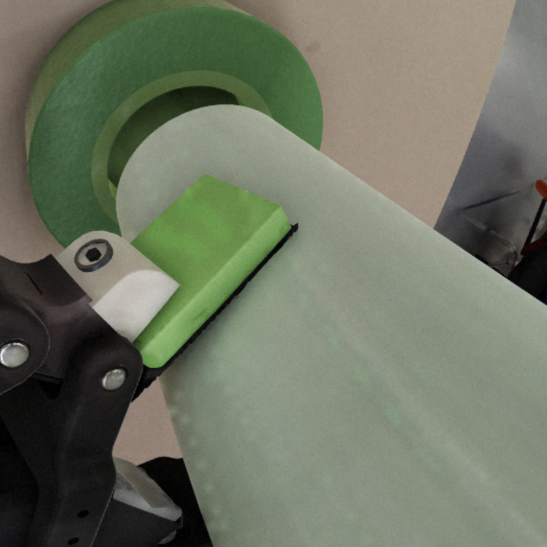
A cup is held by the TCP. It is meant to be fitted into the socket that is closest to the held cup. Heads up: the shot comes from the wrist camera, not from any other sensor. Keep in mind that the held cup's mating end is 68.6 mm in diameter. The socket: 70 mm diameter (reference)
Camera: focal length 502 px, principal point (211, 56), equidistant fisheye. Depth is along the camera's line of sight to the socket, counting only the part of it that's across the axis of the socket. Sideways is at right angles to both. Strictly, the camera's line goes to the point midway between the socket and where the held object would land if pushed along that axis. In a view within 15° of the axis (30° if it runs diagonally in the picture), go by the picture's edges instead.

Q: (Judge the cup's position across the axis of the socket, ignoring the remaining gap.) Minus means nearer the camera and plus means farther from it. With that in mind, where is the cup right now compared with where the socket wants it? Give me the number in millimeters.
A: -13.1 mm

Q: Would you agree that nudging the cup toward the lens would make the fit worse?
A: Yes

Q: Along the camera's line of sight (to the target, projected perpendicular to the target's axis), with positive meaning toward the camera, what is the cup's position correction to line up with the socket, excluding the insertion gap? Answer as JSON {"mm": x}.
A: {"mm": -13.1}
